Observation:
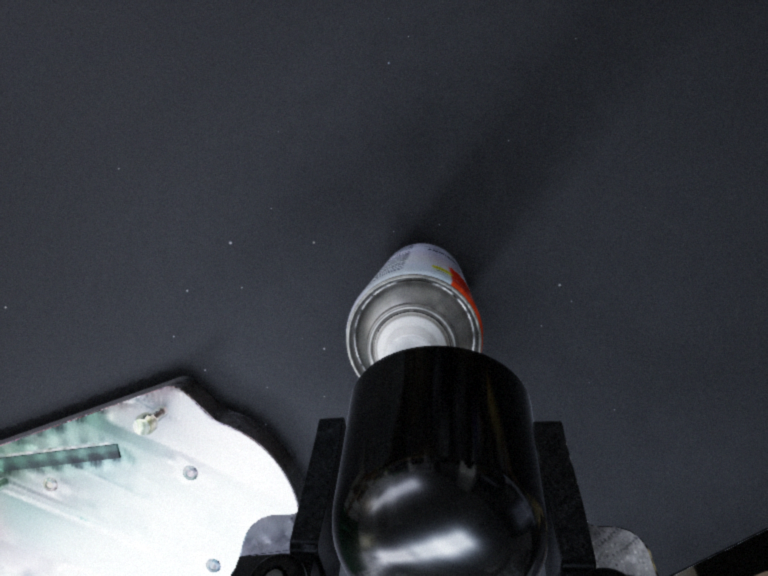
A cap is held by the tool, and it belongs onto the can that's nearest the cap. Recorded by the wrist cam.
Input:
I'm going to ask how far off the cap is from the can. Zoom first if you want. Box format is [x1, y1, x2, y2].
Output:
[270, 216, 630, 576]
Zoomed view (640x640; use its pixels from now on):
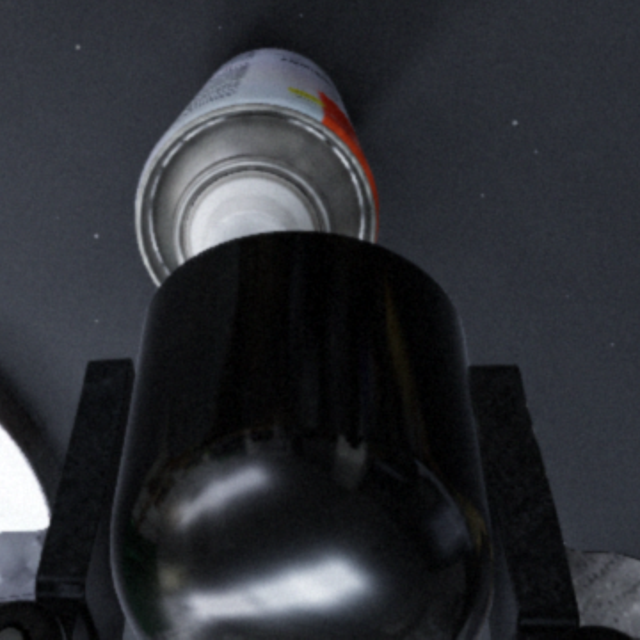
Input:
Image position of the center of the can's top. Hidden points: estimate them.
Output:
(249, 257)
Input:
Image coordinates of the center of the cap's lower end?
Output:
(300, 348)
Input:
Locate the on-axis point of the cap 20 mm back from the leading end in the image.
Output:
(299, 452)
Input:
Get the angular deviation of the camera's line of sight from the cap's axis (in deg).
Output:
49
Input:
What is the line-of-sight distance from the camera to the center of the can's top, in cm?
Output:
16.7 cm
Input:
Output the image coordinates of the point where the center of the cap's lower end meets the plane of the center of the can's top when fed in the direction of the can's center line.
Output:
(299, 314)
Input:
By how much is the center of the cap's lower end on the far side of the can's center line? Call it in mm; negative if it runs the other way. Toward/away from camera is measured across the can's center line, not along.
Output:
10
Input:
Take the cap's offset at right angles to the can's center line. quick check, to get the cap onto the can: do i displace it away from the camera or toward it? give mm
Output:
toward the camera, 10 mm
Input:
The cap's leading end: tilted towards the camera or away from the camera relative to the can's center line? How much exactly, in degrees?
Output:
26° towards
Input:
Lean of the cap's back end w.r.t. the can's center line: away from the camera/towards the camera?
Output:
Away
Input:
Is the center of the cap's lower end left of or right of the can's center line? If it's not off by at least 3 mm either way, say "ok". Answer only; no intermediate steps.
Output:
Right
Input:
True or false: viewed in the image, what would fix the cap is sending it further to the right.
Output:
False
